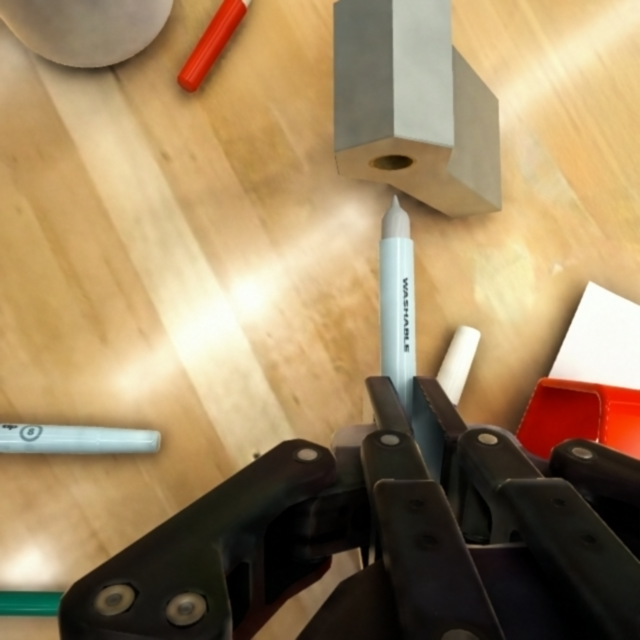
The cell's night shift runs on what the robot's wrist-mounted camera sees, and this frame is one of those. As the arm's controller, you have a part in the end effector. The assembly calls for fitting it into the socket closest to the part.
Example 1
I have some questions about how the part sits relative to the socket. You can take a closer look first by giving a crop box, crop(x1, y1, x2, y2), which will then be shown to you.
crop(270, 100, 490, 320)
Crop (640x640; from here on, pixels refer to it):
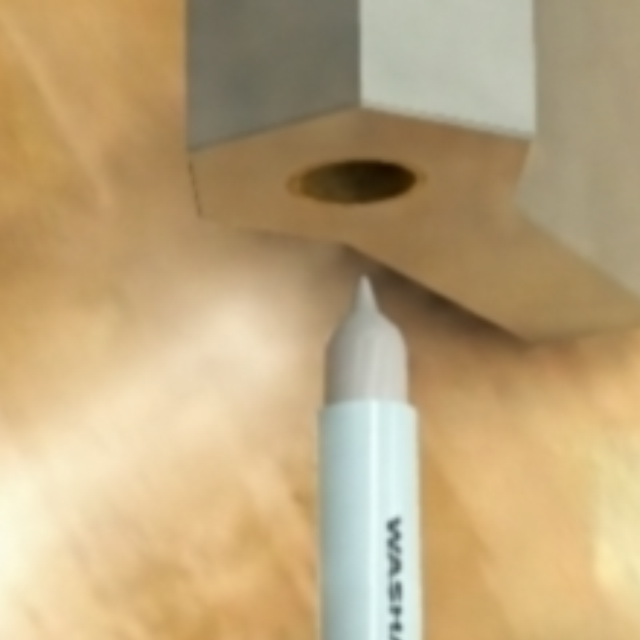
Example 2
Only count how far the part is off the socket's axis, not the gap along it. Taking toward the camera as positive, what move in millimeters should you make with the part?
4.1 mm
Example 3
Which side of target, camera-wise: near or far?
Far.
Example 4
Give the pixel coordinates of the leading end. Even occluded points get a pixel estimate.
x=362, y=277
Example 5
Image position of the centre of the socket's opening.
x=356, y=183
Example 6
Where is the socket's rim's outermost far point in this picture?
x=356, y=203
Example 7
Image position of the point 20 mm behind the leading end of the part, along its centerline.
x=365, y=462
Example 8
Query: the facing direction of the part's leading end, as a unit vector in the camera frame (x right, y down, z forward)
[0.00, -0.99, 0.13]
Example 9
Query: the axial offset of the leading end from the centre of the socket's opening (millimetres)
8.8
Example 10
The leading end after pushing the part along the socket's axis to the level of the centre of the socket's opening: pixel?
x=361, y=196
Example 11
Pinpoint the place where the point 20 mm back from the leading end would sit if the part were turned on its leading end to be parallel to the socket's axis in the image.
x=365, y=464
